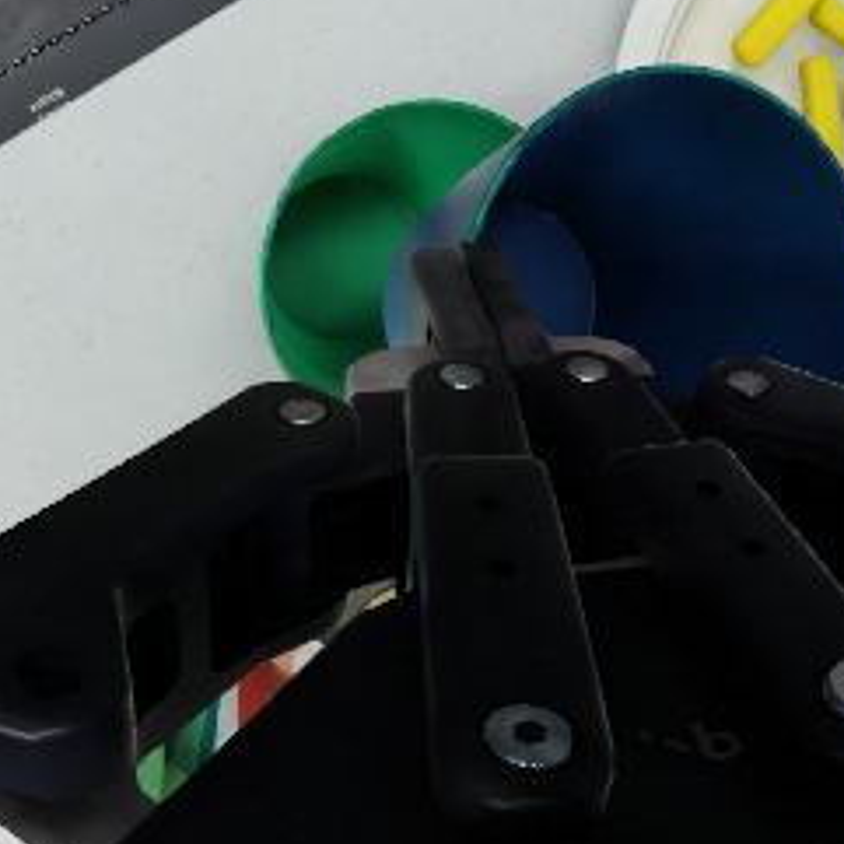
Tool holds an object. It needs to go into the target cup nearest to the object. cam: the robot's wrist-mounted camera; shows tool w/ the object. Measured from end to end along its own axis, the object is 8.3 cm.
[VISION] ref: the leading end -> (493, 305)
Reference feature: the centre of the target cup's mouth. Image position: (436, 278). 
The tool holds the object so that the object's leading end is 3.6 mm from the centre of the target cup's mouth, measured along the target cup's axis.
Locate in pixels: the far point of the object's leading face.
(594, 329)
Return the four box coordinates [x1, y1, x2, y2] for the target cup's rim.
[266, 106, 589, 446]
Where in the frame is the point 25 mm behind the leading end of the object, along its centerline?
(539, 308)
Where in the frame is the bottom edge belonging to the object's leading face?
(466, 420)
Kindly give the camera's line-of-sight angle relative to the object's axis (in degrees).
22
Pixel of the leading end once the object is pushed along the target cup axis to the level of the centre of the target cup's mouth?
(487, 304)
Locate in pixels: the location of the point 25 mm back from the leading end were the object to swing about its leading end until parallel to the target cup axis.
(538, 317)
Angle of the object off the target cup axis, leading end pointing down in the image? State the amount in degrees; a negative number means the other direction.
4
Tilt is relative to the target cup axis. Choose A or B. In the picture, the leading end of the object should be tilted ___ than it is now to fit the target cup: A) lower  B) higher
B
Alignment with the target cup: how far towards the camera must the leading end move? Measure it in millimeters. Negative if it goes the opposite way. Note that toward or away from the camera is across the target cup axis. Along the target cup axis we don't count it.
13.4
